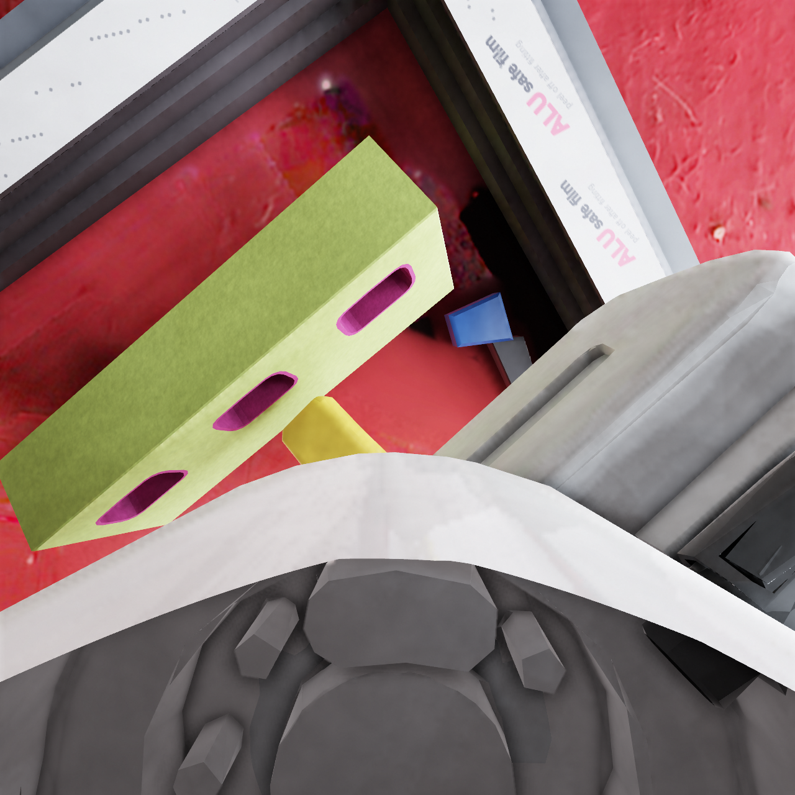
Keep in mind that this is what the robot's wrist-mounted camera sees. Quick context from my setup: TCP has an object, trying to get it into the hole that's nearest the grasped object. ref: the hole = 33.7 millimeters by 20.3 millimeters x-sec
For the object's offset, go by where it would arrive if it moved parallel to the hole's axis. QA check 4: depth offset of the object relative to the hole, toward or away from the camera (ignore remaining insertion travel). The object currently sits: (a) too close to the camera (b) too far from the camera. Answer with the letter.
b
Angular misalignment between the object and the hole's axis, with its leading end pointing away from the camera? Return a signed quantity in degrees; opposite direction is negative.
-7
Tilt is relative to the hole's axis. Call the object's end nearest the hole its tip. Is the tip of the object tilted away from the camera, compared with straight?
No
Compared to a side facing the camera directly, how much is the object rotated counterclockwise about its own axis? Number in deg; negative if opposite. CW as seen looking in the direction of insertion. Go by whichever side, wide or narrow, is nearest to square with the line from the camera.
+22
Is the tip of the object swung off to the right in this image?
No.
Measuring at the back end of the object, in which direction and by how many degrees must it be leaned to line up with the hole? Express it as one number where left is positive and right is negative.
+6°
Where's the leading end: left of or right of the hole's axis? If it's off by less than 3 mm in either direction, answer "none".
right
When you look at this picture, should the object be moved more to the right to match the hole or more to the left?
left
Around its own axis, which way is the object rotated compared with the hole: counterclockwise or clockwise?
counterclockwise
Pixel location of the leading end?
(302, 413)
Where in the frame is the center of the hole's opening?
(256, 402)
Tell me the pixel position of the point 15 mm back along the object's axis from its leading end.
(325, 439)
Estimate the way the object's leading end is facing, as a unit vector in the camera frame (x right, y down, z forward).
[-0.67, -0.73, 0.11]
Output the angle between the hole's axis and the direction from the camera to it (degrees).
65
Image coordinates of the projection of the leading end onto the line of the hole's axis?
(272, 425)
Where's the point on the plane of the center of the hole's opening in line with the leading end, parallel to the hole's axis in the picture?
(287, 391)
